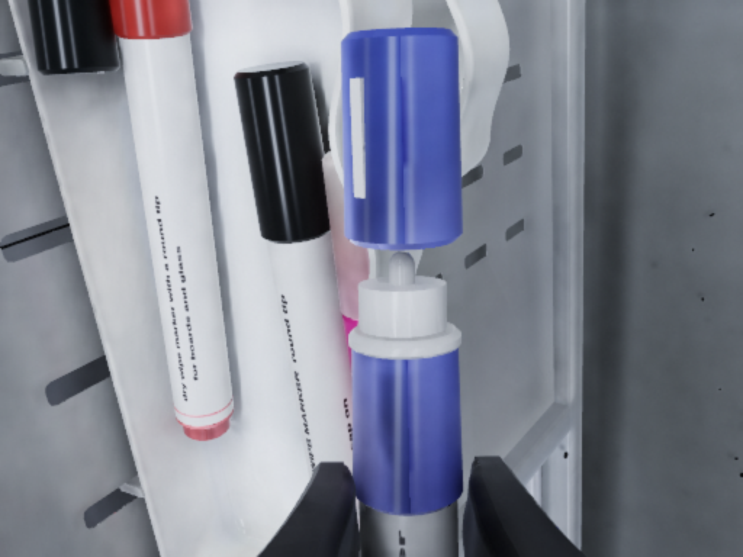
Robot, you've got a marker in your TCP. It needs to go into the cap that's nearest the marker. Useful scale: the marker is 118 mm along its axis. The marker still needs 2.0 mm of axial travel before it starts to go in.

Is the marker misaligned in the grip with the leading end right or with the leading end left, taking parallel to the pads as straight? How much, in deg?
Left, 1°

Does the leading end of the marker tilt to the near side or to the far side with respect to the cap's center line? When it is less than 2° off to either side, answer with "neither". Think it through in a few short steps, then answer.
Leading end at (401, 251)
30 mm back along its center line: (405, 440)
If it were straight, that would be at (405, 434)
The difference has a component of 6.3 px to the near side
At about 2.84 px/mm, that's 6.3 / 2.84 = 2.2 mm
Its rear end leans asin(2.2 / 30) = 4° that way, so its leading end points to the far side
=> Far side

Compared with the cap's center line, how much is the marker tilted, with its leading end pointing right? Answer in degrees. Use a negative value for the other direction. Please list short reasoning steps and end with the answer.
Leading end at (401, 251)
30 mm back along its center line: (405, 440)
If it were straight, that would be at (405, 434)
The difference has a component of 0.4 px left
At about 6.3 px/mm, that's 0.4 / 6.3 = 0.1 mm
Its rear end leans asin(0.1 / 30) = 0° that way
=> 0

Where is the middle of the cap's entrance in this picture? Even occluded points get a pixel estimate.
(403, 239)

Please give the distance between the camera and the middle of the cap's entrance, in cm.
11.2 cm

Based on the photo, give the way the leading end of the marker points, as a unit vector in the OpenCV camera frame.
[-0.03, -0.98, -0.17]

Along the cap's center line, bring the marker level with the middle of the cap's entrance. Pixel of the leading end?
(401, 238)
